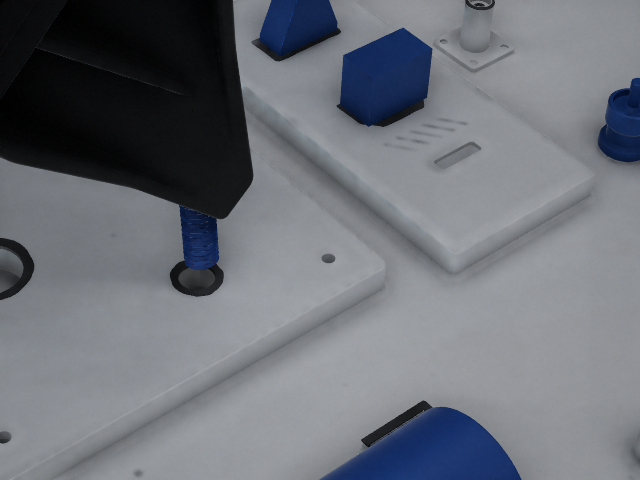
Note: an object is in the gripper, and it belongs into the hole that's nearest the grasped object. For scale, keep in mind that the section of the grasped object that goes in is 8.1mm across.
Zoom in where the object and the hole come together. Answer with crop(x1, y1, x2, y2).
crop(130, 170, 300, 340)
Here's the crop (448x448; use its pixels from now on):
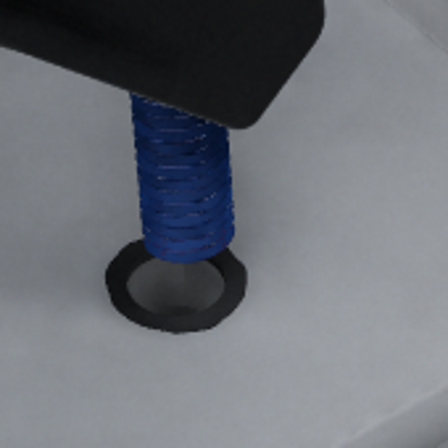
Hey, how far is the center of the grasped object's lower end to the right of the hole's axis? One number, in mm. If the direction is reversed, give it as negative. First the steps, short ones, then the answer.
Bottom at [188, 235], hole at [176, 281]
Gap along the axis ≈ 9.9 mm
Pushed straight in, it lands at [189, 315]
Its miss has a component of 13.0 px to the right
Scale that way ≈ 11.26 px/mm
Offset = 13.0 / 11.26 = 1.2 mm
Final answer: +1.2
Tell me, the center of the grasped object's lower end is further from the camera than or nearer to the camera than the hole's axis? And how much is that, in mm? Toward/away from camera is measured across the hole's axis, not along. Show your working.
Bottom at [188, 235], hole at [176, 281]
Gap along the axis ≈ 9.9 mm
Pushed straight in, it lands at [189, 315]
Its miss has a component of 34.8 px nearer to the camera
Scale that way ≈ 7.93 px/mm
Offset = 34.8 / 7.93 = 4.4 mm
Final answer: 4.4 mm nearer
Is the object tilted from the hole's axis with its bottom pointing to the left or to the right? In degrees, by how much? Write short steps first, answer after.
Bottom at [188, 235]
10 mm back along its center line: [182, 142]
If it were straight, that would be at [187, 151]
The difference has a component of 5.2 px to the left
At about 11.72 px/mm, that's 5.2 / 11.72 = 0.4 mm
Its tail end leans asin(0.4 / 10) = 2° that way, so its bottom points to the right
Final answer: 2 degrees right
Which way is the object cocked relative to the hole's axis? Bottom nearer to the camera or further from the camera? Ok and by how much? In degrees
7 degrees nearer
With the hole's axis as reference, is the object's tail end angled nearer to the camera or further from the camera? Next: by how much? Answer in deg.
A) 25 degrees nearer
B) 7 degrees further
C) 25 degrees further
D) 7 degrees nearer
B
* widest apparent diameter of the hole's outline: 99 px
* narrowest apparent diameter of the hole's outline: 69 px
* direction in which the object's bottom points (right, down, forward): [0.01, 0.81, 0.59]
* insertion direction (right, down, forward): [-0.04, 0.73, 0.69]
